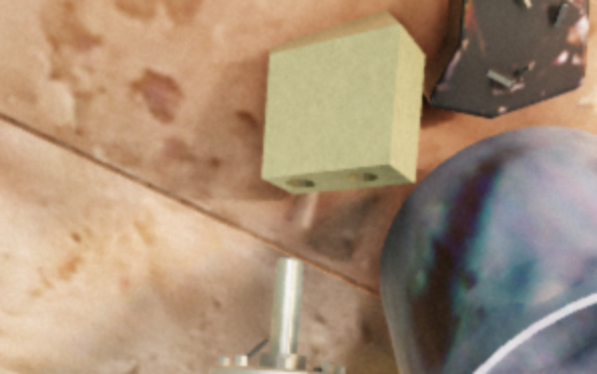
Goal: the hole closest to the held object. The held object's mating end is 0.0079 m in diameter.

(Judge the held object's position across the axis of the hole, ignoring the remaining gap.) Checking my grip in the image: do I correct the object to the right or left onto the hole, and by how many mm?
Right, 1 mm
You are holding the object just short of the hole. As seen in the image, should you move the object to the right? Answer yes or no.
Yes
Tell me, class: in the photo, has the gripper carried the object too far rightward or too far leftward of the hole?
It has carried it too far leftward.
